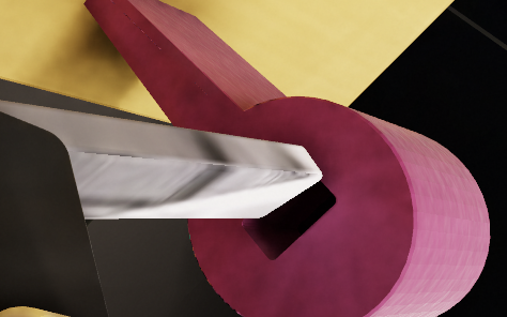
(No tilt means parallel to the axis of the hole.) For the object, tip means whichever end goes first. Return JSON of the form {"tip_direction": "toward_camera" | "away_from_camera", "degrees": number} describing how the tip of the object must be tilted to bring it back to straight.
{"tip_direction": "toward_camera", "degrees": 2.8}
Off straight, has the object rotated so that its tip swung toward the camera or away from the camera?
Away from the camera
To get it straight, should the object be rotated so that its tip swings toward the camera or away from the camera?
Toward the camera
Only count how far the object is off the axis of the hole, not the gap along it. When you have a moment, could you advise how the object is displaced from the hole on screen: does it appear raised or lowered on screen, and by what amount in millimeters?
Raised, 6 mm
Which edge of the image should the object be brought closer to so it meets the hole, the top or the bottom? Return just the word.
bottom
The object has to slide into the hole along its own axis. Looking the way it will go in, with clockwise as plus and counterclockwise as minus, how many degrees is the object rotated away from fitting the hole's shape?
+9.9°
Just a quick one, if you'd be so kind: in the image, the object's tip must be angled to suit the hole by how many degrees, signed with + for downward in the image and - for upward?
+2.7°
